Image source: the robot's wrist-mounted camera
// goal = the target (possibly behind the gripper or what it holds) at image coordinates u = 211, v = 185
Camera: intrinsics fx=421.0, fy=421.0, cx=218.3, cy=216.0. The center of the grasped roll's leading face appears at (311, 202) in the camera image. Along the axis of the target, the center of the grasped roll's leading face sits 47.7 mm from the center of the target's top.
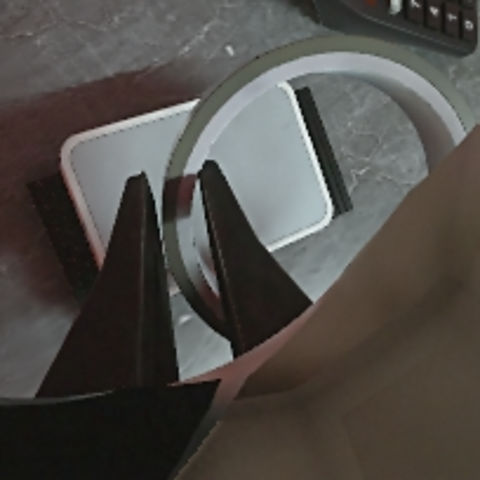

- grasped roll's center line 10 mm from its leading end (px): (323, 210)
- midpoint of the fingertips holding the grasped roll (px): (178, 186)
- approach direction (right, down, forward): [-0.33, 0.04, 0.94]
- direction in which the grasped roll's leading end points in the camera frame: [-0.12, -0.28, 0.95]
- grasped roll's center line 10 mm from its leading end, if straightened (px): (330, 199)
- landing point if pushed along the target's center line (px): (249, 210)
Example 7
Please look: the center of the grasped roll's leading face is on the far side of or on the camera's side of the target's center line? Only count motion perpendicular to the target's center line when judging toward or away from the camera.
far side
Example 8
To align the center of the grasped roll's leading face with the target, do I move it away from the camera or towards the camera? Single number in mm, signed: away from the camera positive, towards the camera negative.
-13.6
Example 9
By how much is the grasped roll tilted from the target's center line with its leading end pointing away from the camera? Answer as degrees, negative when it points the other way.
16
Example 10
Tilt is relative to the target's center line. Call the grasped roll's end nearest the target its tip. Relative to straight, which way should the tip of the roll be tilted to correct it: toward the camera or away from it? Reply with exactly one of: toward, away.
toward
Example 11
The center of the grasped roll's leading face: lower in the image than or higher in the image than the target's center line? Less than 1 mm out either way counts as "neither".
lower
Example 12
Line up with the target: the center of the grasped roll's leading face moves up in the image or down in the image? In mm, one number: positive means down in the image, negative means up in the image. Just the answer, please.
-13.4
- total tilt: 22°
